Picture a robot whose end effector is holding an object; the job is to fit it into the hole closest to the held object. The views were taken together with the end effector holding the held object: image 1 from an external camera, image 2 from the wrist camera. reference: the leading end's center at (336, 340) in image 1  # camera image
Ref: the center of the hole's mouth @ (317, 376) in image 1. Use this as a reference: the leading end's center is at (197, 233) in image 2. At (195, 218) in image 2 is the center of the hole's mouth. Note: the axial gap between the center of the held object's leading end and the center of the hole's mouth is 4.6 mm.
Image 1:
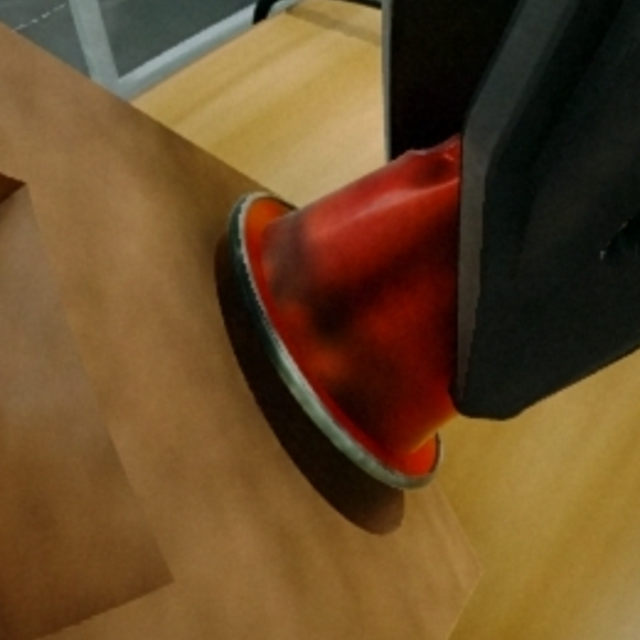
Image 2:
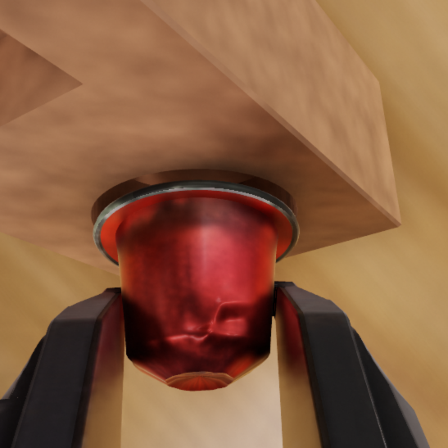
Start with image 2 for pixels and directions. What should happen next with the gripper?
Tilt the object's back end 6° away from the camera, pivoting on its leading end. Move the object 3.3 mm away from the camera. Then push it straight in.
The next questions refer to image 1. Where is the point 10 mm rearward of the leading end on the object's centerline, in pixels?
(411, 292)
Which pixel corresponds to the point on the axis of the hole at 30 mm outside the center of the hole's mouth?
(553, 250)
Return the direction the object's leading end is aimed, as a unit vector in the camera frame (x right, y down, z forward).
[-0.84, 0.53, 0.11]
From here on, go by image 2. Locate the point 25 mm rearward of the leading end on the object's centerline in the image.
(199, 366)
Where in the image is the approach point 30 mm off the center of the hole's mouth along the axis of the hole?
(199, 376)
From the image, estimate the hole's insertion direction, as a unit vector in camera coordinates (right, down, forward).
[-0.05, -0.92, 0.38]
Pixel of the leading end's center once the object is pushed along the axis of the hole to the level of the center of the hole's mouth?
(196, 211)
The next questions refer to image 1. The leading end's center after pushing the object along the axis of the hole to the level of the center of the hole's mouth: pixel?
(301, 359)
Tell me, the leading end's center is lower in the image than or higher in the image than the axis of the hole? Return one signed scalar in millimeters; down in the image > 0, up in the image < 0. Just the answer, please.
-2.6
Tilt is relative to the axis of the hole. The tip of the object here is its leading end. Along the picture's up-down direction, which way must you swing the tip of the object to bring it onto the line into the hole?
Upward
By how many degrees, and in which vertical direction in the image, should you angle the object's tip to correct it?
4° up
